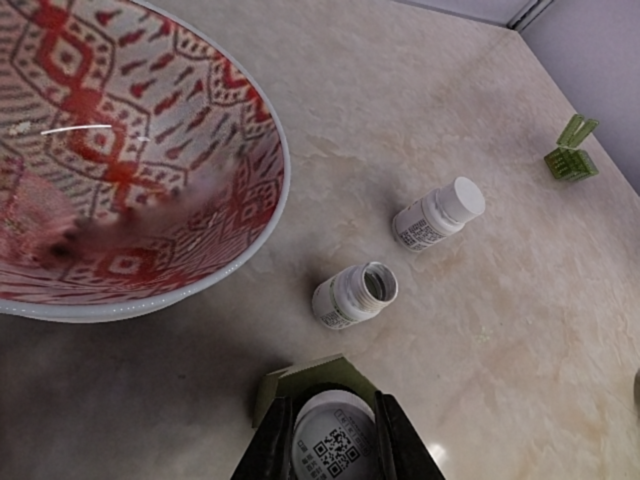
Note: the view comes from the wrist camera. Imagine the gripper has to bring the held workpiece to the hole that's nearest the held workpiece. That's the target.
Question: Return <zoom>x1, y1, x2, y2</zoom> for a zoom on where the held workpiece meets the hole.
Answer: <zoom>240, 300, 420, 480</zoom>
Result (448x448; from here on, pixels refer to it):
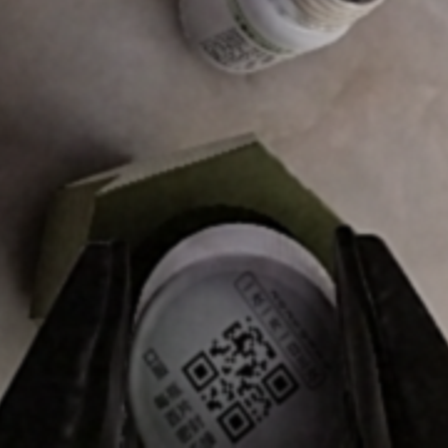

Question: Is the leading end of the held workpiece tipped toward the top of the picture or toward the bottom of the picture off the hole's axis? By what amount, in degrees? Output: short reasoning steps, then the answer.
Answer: Leading end at x=240, y=338
10 mm back along its center line: x=240, y=372
If it were straight, that would be at x=241, y=364
The difference has a component of 8.4 px toward the bottom of the picture
At about 10.35 px/mm, that's 8.4 / 10.35 = 0.8 mm
Its back end leans asin(0.8 / 10) = 5° that way, so its leading end points toward the top of the picture
Answer: up, 5°

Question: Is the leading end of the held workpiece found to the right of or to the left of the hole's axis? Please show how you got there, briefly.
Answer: Leading end at x=240, y=338, hole at x=222, y=327
Gap along the axis ≈ 3.6 mm
Pushed straight in, it lands at x=240, y=329
Its miss has a component of 17.9 px to the right
Scale that way ≈ 7.93 px/mm
Offset = 17.9 / 7.93 = 2.3 mm
Answer: right

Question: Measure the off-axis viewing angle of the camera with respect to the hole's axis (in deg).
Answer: 14°
